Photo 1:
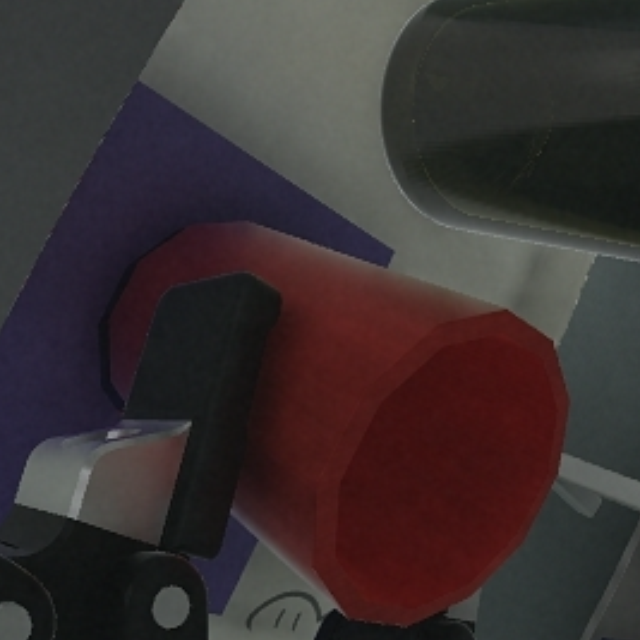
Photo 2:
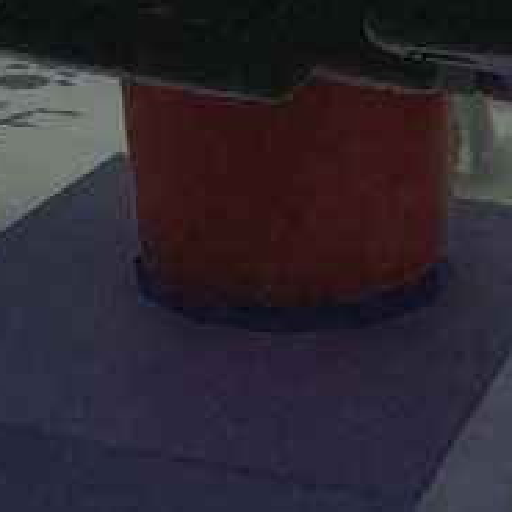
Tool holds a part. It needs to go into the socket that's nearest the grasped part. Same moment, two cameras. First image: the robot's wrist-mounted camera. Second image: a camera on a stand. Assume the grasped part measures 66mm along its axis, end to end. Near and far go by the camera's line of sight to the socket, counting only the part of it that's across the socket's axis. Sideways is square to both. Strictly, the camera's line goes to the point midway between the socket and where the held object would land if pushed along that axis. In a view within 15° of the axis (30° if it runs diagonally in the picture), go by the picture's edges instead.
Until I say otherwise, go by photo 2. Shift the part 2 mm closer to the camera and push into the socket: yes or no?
No. Swing the part's rear end 2° right and 2° farther from the camera, pivoting on its leading end. Then make that move, and guide it straight in.

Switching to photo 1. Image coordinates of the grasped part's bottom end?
(217, 335)

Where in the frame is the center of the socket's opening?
(206, 340)

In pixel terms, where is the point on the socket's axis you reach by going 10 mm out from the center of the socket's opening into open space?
(232, 353)

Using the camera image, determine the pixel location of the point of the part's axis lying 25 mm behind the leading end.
(286, 378)

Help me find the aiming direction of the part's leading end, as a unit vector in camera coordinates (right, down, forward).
[-0.57, -0.14, 0.81]

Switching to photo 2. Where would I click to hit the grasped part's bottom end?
(296, 237)

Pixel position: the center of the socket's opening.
(295, 266)

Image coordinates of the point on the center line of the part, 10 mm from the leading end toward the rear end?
(292, 171)

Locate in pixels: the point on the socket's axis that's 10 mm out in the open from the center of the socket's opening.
(294, 200)

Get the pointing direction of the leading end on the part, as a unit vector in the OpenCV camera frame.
[-0.01, 0.85, 0.53]

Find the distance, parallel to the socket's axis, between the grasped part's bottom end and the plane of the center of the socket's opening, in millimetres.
4 mm

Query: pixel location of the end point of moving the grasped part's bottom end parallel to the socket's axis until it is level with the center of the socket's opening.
(296, 261)

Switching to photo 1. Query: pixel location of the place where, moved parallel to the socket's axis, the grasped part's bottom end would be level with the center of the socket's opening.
(208, 330)
